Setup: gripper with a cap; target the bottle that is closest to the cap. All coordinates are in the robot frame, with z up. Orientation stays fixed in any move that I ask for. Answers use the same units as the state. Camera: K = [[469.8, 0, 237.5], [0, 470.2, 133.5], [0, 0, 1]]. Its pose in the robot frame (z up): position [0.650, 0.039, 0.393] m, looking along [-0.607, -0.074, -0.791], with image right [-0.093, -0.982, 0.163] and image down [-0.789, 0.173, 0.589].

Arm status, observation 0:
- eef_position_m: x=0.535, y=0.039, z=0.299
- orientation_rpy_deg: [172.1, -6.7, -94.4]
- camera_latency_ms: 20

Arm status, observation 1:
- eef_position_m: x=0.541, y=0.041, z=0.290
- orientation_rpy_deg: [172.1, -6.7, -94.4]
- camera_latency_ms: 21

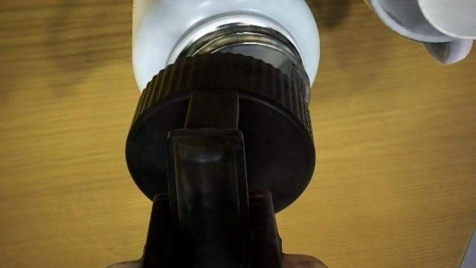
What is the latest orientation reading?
[172.1, -6.7, -94.4]
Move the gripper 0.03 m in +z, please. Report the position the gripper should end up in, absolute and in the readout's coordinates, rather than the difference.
x=0.541, y=0.041, z=0.320
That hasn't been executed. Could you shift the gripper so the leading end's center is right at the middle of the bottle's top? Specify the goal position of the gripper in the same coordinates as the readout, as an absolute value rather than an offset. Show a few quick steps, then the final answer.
Now at x=0.541, y=0.041, z=0.290
Move by x=-0.002, y=-0.010, z=-0.014
x: 0.541 - 0.002 = 0.539
y: 0.041 - 0.010 = 0.031
z: 0.290 - 0.014 = 0.276
Answer: x=0.539, y=0.031, z=0.276
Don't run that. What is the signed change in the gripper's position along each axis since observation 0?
x=0.006, y=0.002, z=-0.009
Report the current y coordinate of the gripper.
0.041
